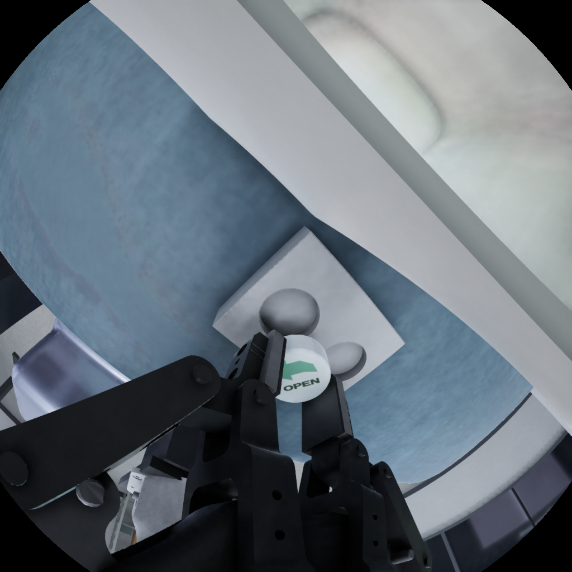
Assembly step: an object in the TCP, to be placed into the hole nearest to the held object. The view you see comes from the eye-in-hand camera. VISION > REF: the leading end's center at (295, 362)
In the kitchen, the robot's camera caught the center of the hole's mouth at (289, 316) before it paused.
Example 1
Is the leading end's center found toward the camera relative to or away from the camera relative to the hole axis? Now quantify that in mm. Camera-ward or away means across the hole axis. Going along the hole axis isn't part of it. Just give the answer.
12.0 mm away
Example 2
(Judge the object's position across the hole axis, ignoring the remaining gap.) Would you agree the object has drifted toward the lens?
No
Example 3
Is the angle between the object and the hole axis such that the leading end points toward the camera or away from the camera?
Away
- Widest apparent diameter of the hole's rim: 61 px
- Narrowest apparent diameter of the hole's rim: 54 px
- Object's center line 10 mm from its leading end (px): (296, 374)
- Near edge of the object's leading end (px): (290, 334)
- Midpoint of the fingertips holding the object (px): (294, 375)
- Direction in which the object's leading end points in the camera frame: [-0.01, -0.26, 0.96]
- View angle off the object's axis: 33.8°
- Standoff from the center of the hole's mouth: 26.5 mm
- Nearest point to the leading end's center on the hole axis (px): (294, 342)
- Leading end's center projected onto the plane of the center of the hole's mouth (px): (290, 334)
